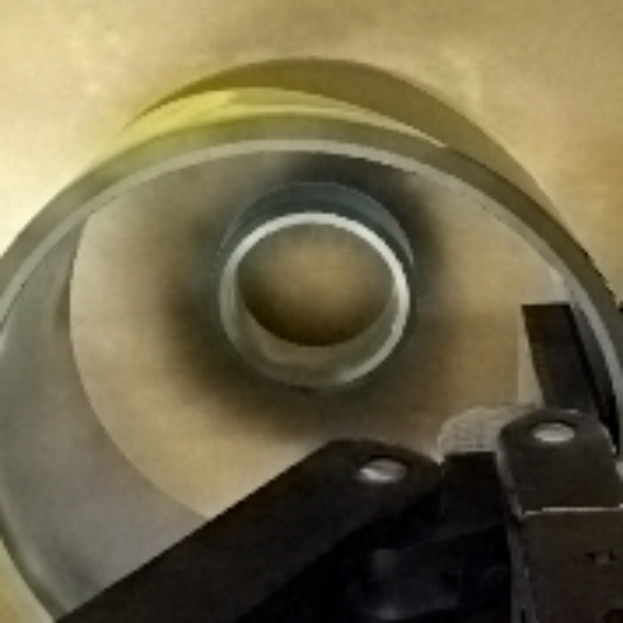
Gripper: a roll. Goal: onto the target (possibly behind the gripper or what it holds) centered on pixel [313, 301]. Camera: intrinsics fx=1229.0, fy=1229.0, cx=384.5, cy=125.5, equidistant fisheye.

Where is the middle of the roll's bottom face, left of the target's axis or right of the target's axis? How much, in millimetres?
Left, 0.2 mm
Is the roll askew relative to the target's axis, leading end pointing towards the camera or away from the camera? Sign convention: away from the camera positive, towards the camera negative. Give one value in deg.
4.8
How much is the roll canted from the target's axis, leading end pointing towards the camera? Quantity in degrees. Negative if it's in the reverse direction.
-4.8
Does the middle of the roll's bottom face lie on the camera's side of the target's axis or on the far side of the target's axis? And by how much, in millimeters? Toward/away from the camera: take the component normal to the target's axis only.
Far side, 1.8 mm
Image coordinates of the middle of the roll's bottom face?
(310, 327)
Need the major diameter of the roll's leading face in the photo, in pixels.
534 px
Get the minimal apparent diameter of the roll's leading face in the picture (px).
501 px
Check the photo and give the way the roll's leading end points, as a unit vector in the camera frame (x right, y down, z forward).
[-0.02, -0.17, 0.98]
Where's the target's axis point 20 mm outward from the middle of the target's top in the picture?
(310, 354)
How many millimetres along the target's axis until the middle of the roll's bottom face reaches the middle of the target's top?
6.3 mm
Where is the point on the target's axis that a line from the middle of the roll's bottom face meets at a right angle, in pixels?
(312, 317)
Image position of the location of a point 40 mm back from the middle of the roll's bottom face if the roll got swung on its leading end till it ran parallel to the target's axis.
(302, 452)
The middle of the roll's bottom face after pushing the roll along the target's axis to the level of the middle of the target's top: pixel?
(311, 311)
